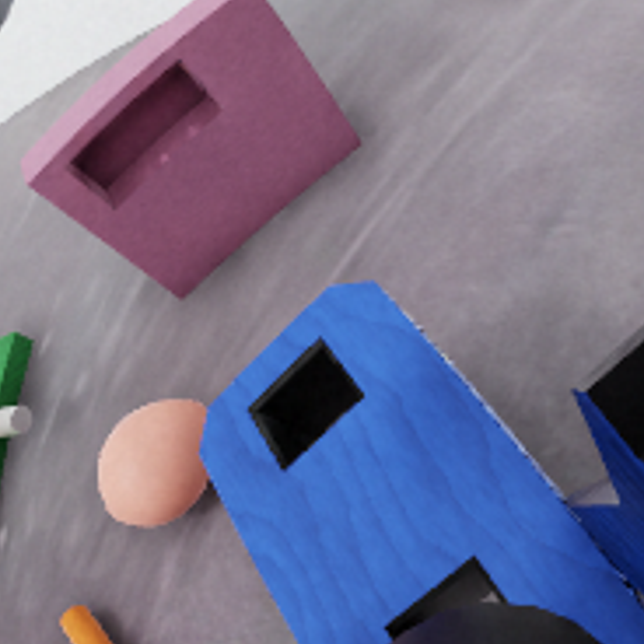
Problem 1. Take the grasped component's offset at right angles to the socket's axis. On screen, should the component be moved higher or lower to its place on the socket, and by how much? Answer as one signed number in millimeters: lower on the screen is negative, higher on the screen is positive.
+9.3 mm
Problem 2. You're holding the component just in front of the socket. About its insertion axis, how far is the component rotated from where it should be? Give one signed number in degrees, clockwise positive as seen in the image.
-5°
